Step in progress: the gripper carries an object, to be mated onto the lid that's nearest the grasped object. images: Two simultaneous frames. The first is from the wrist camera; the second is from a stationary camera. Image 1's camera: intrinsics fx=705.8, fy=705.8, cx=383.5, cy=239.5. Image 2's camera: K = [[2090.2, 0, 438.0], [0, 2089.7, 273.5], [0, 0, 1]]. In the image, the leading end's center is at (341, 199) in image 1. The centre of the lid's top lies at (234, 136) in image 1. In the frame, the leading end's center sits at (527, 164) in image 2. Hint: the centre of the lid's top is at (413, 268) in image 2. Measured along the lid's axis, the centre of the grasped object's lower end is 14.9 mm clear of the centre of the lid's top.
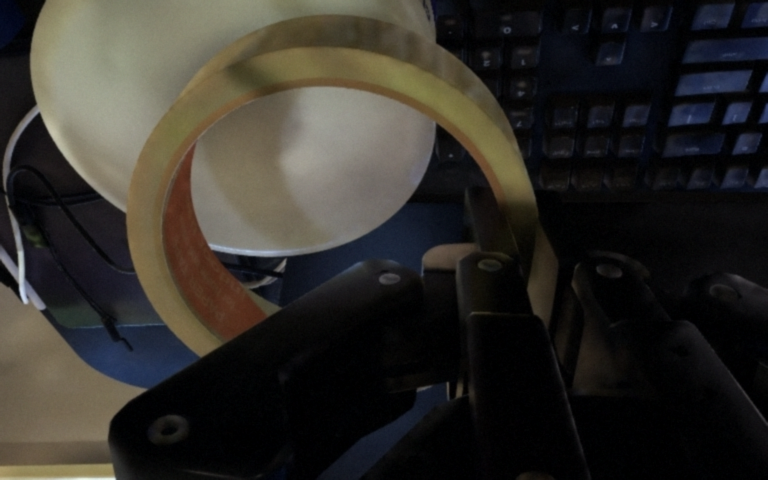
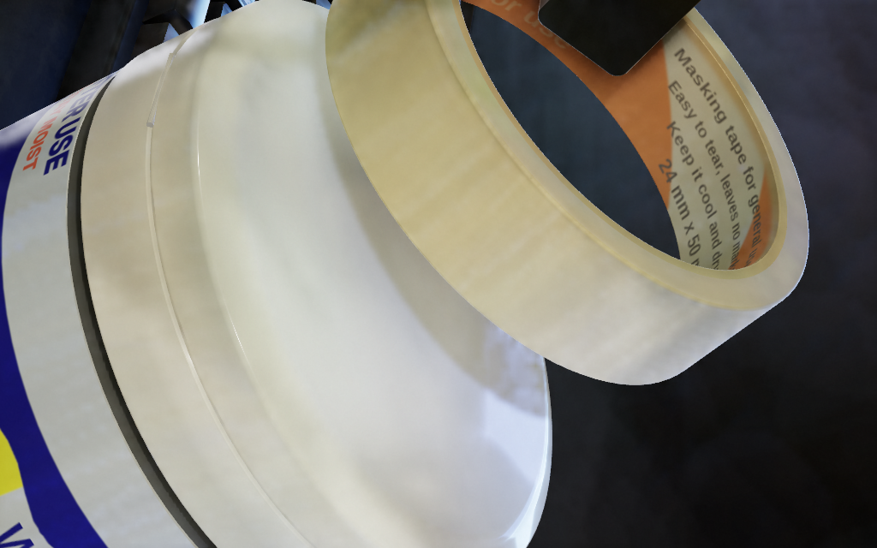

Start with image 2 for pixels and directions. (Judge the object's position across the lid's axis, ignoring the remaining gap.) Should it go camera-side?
Yes.
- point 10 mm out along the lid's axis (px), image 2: (461, 248)

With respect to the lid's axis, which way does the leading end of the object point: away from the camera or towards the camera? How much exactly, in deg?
8 deg away
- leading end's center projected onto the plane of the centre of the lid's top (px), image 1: (346, 161)
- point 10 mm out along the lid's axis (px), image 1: (227, 161)
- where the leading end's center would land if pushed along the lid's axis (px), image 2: (458, 194)
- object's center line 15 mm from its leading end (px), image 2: (583, 117)
